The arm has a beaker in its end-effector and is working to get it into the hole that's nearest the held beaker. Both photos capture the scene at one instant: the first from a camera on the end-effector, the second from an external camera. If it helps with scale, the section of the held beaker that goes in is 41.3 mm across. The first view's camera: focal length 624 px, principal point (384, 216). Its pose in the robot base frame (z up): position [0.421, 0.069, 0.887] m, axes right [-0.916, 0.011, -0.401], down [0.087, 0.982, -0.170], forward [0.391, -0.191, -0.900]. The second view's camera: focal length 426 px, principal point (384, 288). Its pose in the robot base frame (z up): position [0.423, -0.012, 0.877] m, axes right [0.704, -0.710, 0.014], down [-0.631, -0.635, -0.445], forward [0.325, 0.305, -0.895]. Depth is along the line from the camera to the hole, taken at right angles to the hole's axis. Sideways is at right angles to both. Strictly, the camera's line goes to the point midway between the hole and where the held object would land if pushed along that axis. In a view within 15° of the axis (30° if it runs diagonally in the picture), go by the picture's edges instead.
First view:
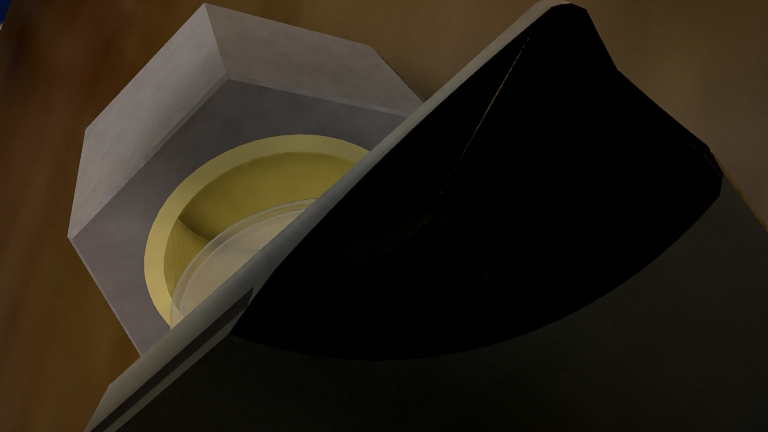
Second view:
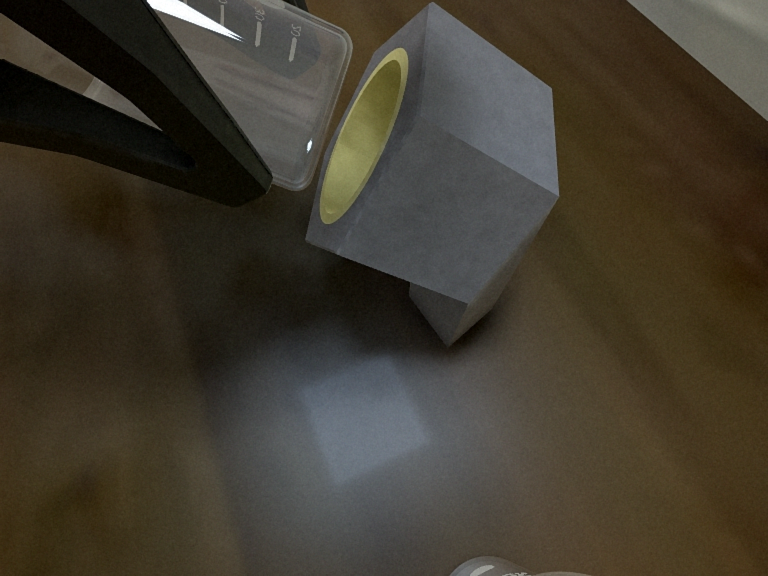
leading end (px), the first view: (294, 279)
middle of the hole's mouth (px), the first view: (290, 259)
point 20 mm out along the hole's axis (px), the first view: (314, 333)
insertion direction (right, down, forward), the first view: [-0.31, -0.53, 0.79]
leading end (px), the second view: (331, 120)
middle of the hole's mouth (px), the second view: (357, 139)
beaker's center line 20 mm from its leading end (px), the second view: (255, 89)
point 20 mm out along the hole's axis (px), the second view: (289, 103)
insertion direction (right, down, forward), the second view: [0.85, 0.31, 0.42]
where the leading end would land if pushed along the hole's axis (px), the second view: (361, 136)
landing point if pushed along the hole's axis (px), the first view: (284, 249)
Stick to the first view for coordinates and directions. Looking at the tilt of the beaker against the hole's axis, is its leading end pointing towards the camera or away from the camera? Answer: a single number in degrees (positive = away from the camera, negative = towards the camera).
-12
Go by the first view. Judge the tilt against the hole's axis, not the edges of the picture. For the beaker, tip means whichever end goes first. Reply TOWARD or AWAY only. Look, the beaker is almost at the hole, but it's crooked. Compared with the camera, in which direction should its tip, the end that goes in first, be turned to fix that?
AWAY
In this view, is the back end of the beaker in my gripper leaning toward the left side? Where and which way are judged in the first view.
No
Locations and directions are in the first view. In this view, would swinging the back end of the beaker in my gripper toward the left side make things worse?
No
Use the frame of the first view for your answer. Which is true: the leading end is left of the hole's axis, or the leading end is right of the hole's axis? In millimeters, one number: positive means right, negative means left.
-0.5
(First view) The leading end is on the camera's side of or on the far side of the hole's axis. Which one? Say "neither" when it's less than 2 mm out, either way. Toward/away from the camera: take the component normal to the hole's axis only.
camera's side
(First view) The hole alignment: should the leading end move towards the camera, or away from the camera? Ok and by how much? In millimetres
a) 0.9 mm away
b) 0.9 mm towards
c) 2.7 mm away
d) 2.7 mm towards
c
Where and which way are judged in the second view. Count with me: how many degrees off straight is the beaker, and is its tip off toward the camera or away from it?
11 degrees, toward the camera.
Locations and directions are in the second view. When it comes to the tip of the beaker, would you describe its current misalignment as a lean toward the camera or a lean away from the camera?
Toward
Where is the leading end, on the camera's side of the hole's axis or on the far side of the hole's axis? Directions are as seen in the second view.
camera's side
